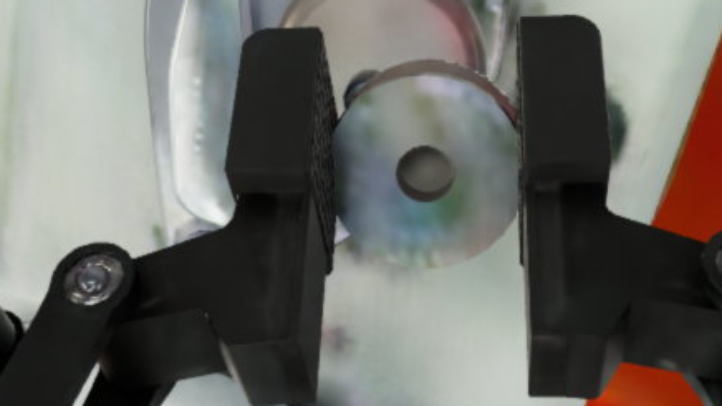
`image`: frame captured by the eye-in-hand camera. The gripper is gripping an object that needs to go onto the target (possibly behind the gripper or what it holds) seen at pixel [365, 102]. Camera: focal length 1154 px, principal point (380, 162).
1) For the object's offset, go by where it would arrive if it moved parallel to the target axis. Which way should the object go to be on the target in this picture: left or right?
left
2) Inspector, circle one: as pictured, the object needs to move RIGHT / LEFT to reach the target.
Left
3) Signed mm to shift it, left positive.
8.5 mm
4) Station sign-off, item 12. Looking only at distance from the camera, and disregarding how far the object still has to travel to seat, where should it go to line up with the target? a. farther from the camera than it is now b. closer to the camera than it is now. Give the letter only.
b
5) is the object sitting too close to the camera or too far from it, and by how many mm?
too far from the camera, 1.5 mm
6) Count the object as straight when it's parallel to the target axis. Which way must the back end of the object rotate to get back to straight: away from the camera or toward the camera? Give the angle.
Away from the camera, 4°
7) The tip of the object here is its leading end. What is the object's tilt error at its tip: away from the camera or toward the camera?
The tip is off by 4° away from the camera.
